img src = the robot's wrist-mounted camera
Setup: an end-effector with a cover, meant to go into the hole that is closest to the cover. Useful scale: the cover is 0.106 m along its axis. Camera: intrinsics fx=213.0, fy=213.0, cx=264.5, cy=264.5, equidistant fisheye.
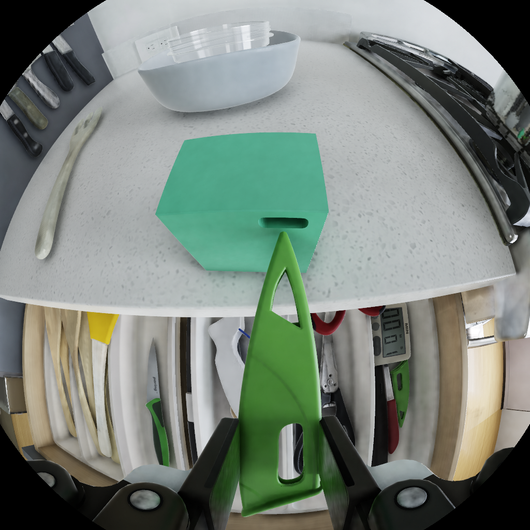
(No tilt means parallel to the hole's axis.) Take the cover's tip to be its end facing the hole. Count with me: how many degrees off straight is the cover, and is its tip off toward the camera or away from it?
3 degrees, toward the camera.
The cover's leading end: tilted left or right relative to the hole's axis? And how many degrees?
0°
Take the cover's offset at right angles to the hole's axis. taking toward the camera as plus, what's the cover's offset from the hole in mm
-5.0 mm
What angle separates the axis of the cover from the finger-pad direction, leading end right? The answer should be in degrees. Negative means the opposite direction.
5
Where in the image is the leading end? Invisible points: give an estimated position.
x=283, y=234
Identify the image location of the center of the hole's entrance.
x=283, y=223
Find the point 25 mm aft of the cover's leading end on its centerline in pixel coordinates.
x=281, y=310
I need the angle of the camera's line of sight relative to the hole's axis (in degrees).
58
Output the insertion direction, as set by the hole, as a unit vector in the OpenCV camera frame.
[0.04, -0.94, 0.34]
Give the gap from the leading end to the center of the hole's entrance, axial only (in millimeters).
1.3
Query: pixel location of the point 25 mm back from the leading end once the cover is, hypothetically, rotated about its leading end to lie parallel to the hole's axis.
x=282, y=310
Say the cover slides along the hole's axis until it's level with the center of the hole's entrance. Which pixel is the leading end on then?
x=283, y=230
